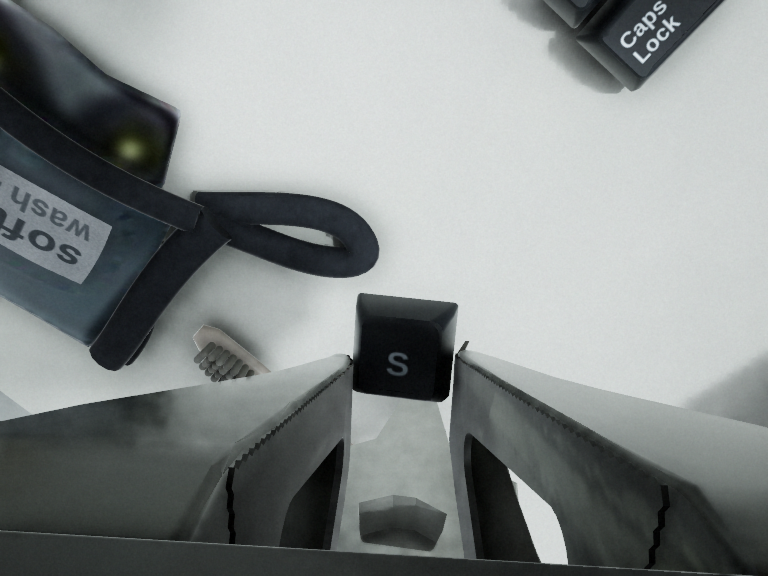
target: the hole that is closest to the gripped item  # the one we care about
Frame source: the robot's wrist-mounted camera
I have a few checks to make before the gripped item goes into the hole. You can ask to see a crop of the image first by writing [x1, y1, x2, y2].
[180, 186, 570, 576]
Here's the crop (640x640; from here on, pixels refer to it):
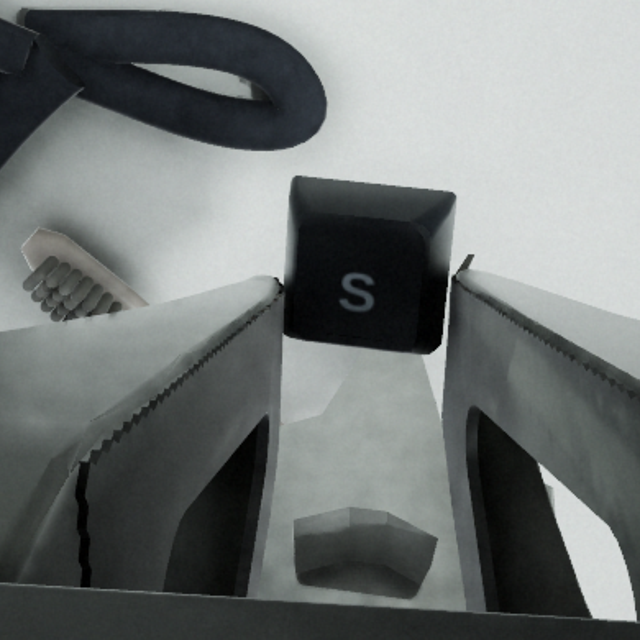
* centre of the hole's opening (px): (361,548)
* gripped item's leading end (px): (357,348)
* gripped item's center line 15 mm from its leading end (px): (368,217)
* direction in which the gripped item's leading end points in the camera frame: [-0.07, 0.97, 0.23]
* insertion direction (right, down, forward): [0.01, 0.88, 0.47]
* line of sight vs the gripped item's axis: 65.1°
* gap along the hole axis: 34.5 mm
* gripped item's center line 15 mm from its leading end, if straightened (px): (358,232)
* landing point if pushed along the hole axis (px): (355,561)
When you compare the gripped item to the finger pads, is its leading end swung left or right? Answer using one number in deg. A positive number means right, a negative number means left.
-1.9
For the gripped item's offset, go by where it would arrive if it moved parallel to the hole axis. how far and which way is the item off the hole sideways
0.8 mm left
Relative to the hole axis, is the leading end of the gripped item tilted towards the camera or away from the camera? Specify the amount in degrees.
towards, 14.7°
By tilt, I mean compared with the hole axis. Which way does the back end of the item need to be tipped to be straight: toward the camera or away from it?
The back end needs to be tipped toward the camera.
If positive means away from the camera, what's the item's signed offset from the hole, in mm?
-1.9 mm
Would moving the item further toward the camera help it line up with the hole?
No
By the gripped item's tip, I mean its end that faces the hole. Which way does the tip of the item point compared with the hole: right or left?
Left
